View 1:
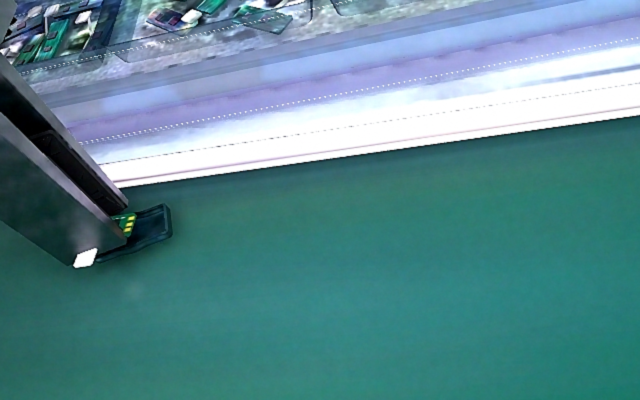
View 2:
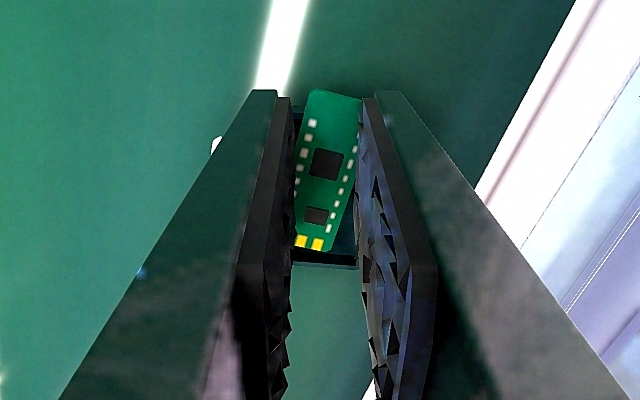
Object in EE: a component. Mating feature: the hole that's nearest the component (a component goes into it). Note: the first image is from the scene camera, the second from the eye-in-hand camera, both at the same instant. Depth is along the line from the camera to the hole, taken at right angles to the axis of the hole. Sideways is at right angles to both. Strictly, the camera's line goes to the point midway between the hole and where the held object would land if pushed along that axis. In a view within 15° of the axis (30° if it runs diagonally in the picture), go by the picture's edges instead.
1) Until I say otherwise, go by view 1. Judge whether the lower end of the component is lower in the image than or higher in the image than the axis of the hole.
Lower
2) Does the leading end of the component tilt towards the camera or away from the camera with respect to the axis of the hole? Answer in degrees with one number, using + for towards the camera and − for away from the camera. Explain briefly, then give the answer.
If it were straight, the component would be seen about 47° from end-on
It's seen about 52° from end-on
Its rear end leans 52 - 47 = 5° away from the camera, so its leading end points towards the camera
Answer: 5
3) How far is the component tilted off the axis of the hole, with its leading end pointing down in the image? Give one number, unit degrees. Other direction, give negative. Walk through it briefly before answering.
Leading end at (101, 230)
10 mm back along its center line: (86, 215)
If it were straight, that would be at (85, 218)
The difference has a component of 2.3 px up in the image
At about 2.8 px/mm, that's 2.3 / 2.8 = 0.8 mm
Its rear end leans asin(0.8 / 10) = 5° that way, so its leading end points down in the image
Answer: 5
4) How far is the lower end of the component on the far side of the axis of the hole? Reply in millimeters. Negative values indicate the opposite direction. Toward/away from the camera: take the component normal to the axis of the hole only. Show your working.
View 1: leading end at (101, 230), hole at (129, 230)
View 2: leading end at (321, 175), hole at (325, 198)
Let g be the gap along the axis, d the offset away from view 1's camera, and s the offset downward in view 1
s ≈ 6.6 mm
In view 1 it looks 7.7 mm out along the axis: 0.7 g + 0.71 d - 0.02 s = 7.7
In view 2 it looks -3.5 mm out along the axis: 0.5 g - 0.63 d - 0.59 s = -3.5
Solving: g = 6.6 mm, d = 4.6 mm
Answer: 4.6
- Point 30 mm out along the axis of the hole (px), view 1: (82, 191)
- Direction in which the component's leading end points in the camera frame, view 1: [0.25, 0.62, 0.75]
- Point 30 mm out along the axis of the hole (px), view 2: (300, 308)
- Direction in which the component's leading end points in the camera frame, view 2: [-0.01, -0.50, 0.86]
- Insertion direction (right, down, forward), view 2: [0.12, -0.49, 0.86]
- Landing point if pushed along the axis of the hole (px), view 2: (325, 159)
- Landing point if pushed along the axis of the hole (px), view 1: (111, 238)
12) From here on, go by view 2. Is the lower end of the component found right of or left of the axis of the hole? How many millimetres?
1.8 mm left
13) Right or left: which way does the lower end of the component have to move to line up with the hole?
Right
